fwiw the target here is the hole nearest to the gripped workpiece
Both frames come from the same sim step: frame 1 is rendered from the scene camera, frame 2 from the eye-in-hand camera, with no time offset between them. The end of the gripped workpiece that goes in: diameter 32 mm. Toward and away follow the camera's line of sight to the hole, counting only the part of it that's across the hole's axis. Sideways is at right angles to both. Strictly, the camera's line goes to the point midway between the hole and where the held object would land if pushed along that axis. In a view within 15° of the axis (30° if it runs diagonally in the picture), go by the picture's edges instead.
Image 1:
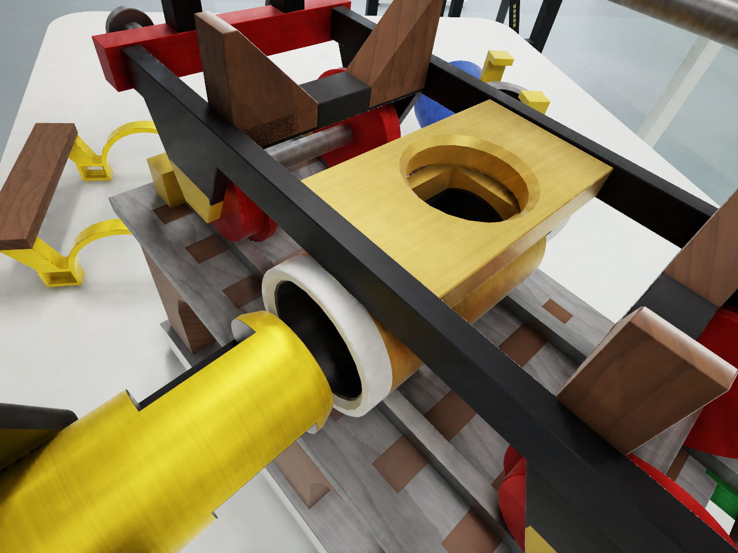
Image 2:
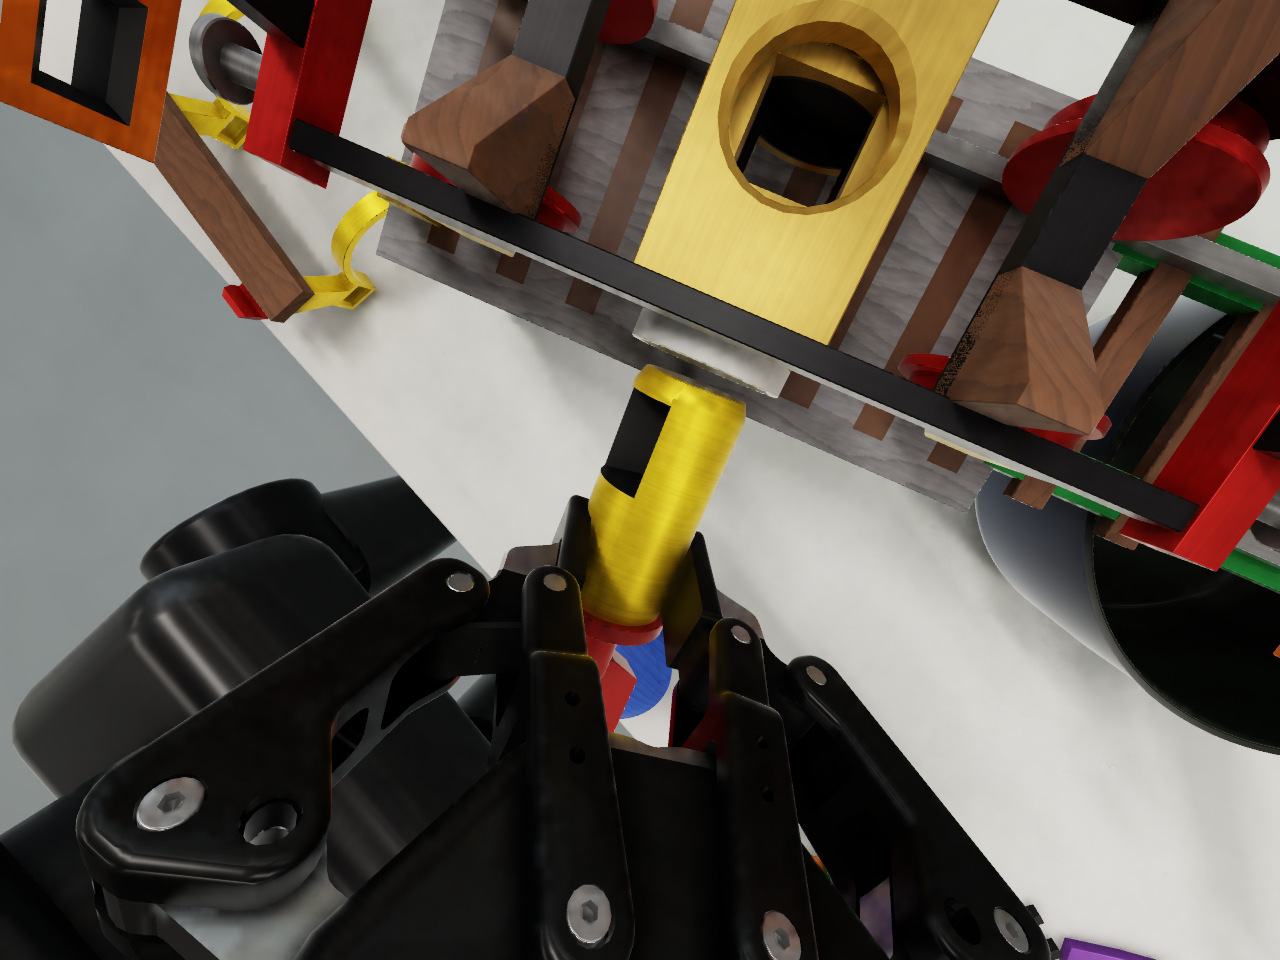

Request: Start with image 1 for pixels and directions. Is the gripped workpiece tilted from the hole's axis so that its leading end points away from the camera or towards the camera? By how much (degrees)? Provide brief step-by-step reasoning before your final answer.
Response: If it were straight, the gripped workpiece would be seen about 74° from end-on
It's seen about 75° from end-on
Its back end leans 75 - 74 = 1° away from the camera, so its leading end points towards the camera
Answer: 1° towards
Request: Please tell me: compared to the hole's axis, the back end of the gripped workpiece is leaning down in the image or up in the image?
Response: down
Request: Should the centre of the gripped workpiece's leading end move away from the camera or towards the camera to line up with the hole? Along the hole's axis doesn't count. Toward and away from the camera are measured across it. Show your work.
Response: Image 1: leading end at (294, 360), hole at (311, 344)
Image 2: leading end at (696, 383), hole at (704, 365)
Let g be the gap along the axis, d the offset away from image 1's camera, and s the offset downward in image 1
s ≈ 1.0 mm
In image 1 it looks 5.4 mm out along the axis: 0.94 g + 0.33 d = 5.4
In image 2 it looks 0.0 mm across the axis (right is positive): -0.41 d + 0.91 s = 0.0
Solving: g = 5.0 mm, d = 2.2 mm
Answer: towards
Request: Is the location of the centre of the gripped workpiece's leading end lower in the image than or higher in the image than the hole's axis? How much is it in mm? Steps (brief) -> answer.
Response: Leading end at (294, 360), hole at (311, 344)
Gap along the axis ≈ 5.0 mm
Pushed straight in, it lands at (311, 349)
Its miss has a component of 4.0 px down in the image
Scale that way ≈ 4.15 px/mm
Offset = 4.0 / 4.15 = 1.0 mm
Answer: 1.0 mm lower
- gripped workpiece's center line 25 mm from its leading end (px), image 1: (200, 431)
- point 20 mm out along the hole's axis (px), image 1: (238, 394)
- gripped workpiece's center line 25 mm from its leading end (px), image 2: (662, 467)
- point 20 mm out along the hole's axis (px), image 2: (673, 435)
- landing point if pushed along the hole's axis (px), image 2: (704, 365)
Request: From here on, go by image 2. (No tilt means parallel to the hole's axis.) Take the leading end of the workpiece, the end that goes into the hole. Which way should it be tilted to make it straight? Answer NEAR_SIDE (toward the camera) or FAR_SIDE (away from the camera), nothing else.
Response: FAR_SIDE
